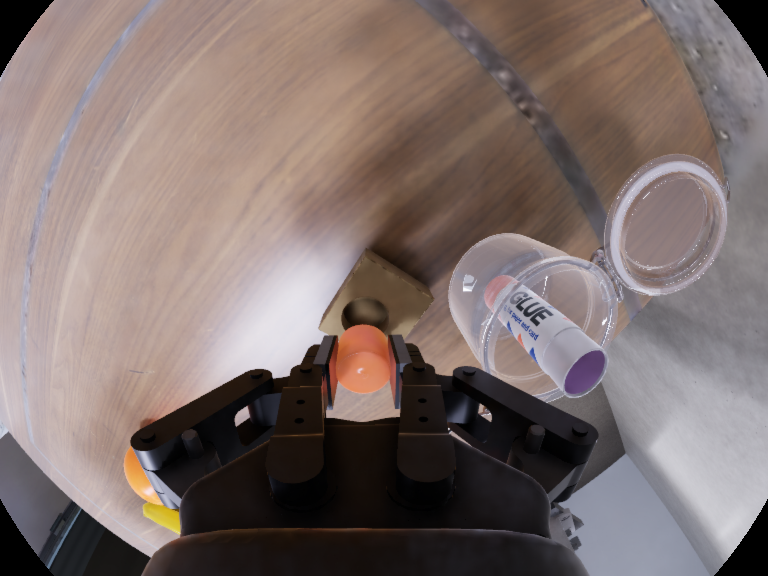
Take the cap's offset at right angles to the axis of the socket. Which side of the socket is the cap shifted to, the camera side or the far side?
The far side, 8.0 mm.

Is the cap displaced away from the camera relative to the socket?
Yes
